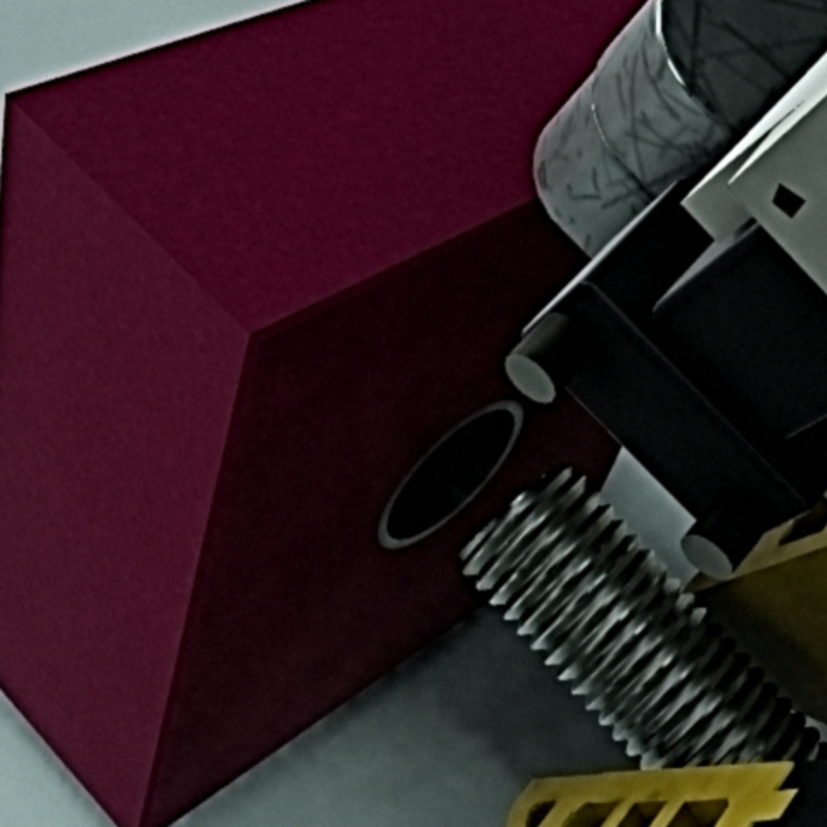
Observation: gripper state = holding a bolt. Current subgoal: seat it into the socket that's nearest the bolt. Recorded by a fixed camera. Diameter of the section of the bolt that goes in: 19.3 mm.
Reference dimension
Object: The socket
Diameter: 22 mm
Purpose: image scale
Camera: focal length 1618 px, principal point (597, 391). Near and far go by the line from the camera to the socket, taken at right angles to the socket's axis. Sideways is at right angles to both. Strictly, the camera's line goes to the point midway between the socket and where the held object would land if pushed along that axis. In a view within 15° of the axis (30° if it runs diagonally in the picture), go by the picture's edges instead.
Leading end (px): (510, 507)
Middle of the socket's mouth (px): (452, 475)
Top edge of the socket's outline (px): (512, 413)
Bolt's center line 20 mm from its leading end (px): (618, 625)
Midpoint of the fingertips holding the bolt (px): (622, 725)
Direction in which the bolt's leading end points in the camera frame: [-0.68, -0.73, 0.06]
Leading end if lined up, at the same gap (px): (500, 522)
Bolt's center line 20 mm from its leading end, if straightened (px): (623, 616)
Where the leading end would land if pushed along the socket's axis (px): (461, 460)

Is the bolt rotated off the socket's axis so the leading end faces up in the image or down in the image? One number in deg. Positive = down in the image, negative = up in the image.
-3.6

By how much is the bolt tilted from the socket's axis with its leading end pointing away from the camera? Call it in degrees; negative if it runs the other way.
-14.3

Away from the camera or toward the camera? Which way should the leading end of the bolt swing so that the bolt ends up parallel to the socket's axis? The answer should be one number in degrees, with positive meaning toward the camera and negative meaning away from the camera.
-14.3

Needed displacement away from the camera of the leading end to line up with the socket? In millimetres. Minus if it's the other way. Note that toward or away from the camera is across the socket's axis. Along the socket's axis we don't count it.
+1.5

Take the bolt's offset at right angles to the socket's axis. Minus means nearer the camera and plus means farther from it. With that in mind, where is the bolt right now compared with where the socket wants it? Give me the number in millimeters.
-1.5 mm
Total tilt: 14.7°
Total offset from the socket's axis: 2.6 mm
